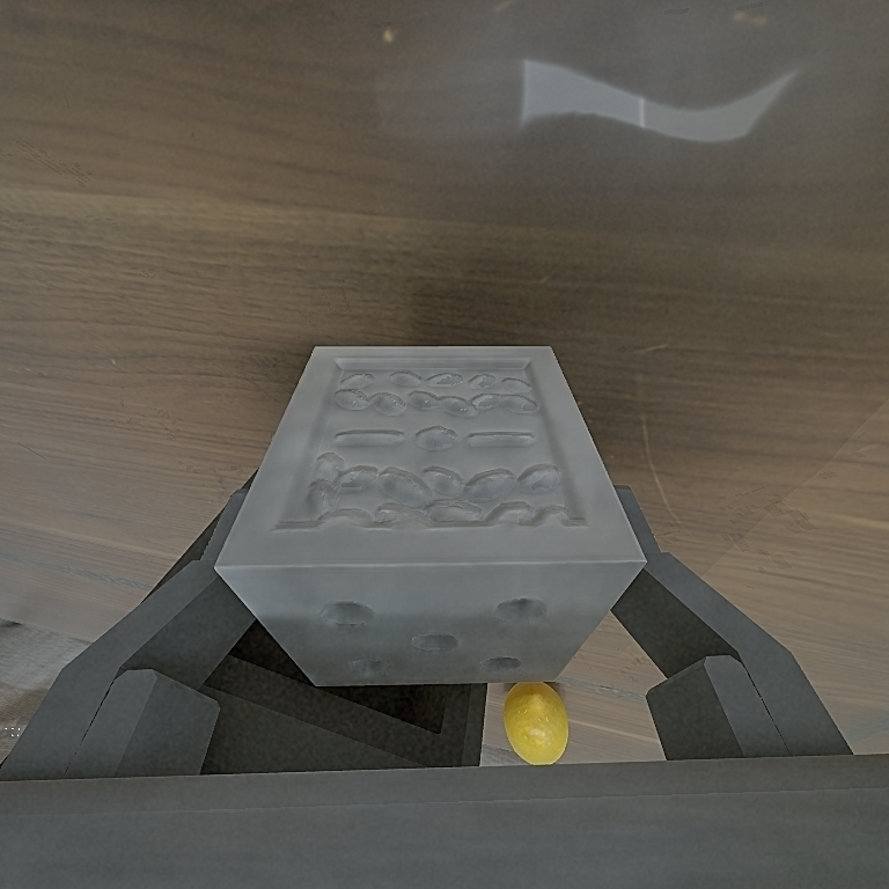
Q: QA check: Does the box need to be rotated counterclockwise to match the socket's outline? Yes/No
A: No
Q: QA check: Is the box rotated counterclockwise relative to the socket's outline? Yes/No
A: Yes
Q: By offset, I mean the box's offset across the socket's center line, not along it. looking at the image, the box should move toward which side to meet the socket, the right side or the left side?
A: the left side
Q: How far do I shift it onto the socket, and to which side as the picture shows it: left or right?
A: 13.9 mm to the left
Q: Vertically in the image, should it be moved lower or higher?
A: Higher
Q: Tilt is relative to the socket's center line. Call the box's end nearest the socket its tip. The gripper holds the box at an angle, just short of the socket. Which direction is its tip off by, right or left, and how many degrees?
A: Right, 23 degrees
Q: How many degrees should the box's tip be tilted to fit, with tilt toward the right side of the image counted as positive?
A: -23°
